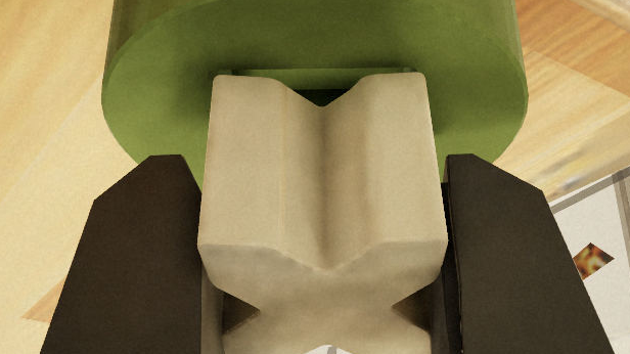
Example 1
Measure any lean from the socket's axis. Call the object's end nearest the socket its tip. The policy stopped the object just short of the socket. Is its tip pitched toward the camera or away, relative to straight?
Its tip is pitched away from the camera.
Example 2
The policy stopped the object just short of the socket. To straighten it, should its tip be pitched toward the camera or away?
Its tip should be pitched toward the camera.
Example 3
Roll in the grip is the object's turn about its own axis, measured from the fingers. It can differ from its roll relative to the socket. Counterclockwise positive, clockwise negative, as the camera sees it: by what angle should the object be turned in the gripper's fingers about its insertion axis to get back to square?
1.9°
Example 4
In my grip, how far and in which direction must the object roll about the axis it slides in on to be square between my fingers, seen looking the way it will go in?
1.9° counterclockwise
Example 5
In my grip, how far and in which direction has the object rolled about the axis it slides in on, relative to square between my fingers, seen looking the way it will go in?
1.9° clockwise
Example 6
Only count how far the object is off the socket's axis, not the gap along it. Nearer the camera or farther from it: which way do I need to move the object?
Farther from it.
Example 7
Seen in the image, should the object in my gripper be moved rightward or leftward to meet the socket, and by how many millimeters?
Leftward, 1 mm
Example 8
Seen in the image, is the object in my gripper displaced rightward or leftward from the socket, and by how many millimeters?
Rightward, 1 mm
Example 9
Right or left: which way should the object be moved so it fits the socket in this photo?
left
